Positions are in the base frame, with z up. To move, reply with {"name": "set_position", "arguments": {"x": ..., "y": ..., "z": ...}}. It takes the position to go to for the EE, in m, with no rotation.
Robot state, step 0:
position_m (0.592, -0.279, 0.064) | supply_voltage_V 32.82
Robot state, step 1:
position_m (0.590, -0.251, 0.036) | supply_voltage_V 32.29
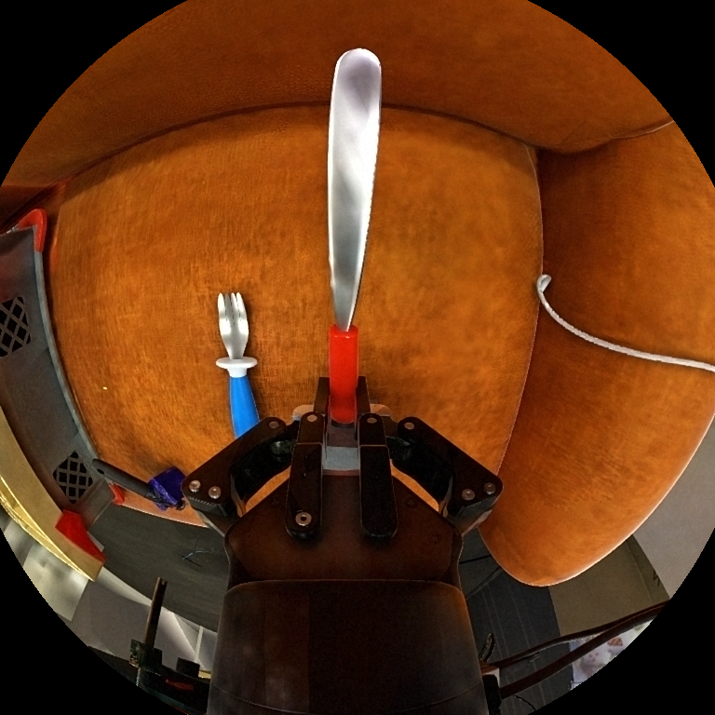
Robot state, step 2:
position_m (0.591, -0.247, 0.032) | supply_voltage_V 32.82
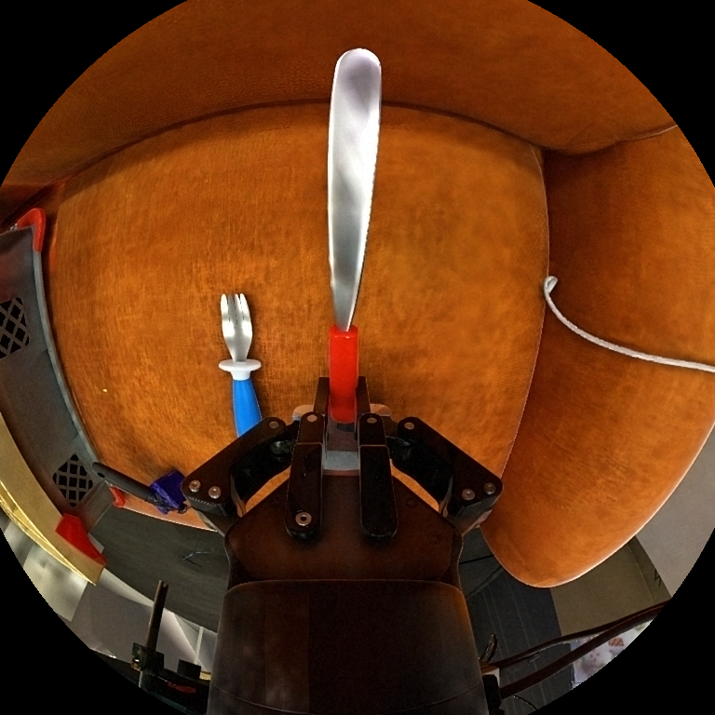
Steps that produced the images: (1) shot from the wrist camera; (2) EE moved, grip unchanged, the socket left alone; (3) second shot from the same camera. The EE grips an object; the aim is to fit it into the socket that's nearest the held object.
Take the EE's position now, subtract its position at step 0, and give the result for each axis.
(-0.001, 0.032, -0.032)
